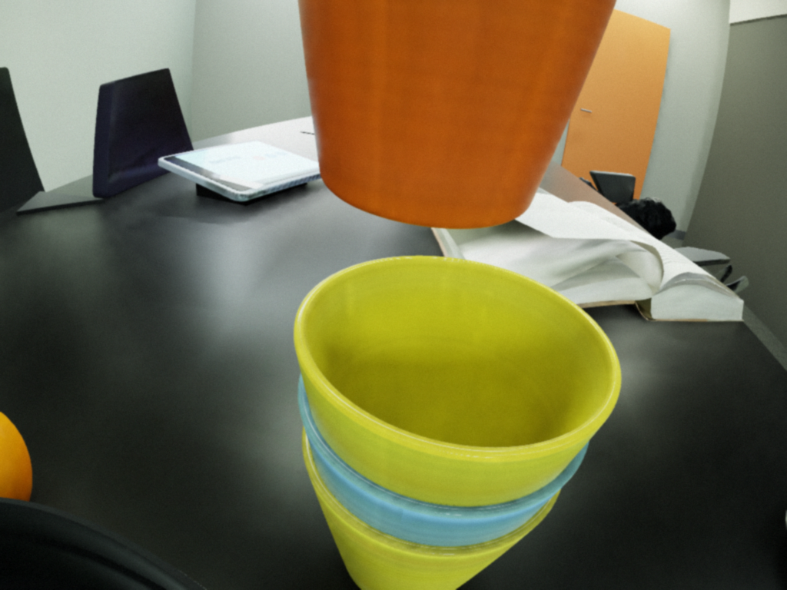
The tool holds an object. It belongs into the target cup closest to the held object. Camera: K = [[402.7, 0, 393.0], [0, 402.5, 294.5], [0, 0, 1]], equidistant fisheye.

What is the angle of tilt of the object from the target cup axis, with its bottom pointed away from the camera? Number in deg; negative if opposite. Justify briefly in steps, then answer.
If it were straight, the object would be seen about 78° from end-on
It's seen about 68° from end-on
Its top leans 78 - 68 = 10° nearer to the camera, so its bottom points further from the camera
=> 10
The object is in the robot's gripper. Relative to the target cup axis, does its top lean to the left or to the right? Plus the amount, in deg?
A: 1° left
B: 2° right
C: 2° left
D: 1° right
B
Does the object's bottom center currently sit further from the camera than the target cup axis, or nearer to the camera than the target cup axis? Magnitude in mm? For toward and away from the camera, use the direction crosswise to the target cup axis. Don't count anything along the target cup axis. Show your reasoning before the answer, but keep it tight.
Bottom at x=426, y=178, target cup at x=465, y=324
Gap along the axis ≈ 27.5 mm
Pushed straight in, it lands at x=414, y=273
Its miss has a component of 42.3 px further from the camera
Scale that way ≈ 1.82 px/mm
Offset = 42.3 / 1.82 = 23.2 mm
=> Further, 23.2 mm
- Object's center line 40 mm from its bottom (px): x=448, y=24
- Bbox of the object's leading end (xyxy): [320, 144, 529, 232]
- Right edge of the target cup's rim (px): x=608, y=347
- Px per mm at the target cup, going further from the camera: 2.2
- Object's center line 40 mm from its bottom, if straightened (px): x=444, y=26
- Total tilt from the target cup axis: 11°
